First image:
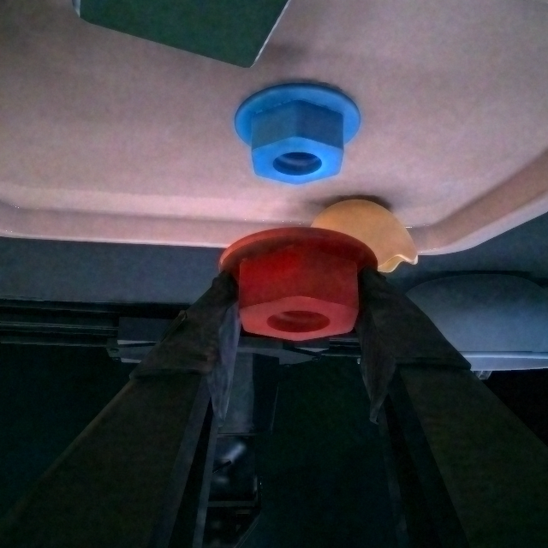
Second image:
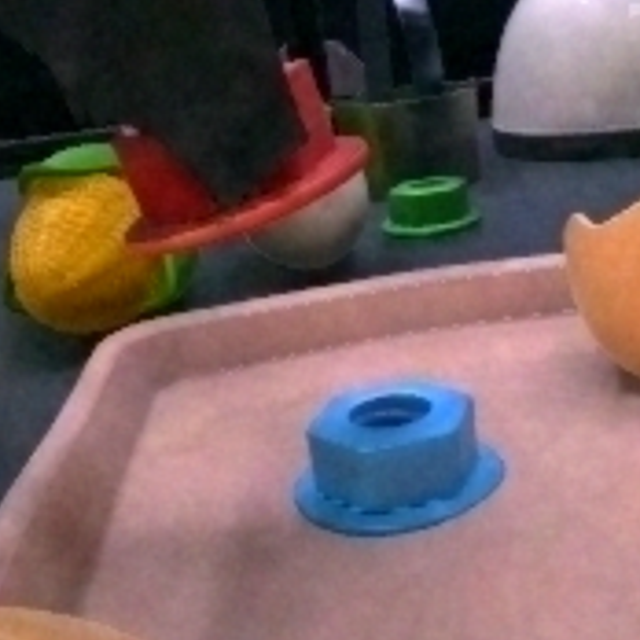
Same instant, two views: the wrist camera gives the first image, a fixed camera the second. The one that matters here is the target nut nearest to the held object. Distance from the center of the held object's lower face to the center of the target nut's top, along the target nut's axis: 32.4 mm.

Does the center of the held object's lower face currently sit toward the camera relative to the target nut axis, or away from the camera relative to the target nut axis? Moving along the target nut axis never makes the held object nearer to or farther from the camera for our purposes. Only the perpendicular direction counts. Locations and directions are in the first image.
Toward
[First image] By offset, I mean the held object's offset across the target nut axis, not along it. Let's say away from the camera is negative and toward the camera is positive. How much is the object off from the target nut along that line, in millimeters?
+15 mm
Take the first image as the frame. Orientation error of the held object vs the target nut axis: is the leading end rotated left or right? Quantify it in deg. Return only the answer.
Left, 0.2°
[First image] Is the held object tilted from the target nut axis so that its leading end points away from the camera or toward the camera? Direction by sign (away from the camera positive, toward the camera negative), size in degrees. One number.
11.2
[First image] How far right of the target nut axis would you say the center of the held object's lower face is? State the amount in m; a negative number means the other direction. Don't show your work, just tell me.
0.000
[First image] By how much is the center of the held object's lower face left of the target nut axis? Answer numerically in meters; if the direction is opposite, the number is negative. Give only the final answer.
0.000
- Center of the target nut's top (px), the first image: [297, 164]
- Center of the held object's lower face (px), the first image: [297, 265]
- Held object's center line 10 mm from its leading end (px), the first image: [297, 308]
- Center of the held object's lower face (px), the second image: [249, 203]
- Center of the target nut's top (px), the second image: [389, 410]
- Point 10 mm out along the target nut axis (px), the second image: [381, 346]
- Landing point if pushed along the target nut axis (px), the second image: [293, 430]
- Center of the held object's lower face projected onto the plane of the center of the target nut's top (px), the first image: [297, 134]
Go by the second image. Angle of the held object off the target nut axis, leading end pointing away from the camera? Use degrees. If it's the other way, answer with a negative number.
1.4
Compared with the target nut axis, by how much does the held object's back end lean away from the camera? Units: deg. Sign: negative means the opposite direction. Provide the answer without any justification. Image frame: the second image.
-1.4
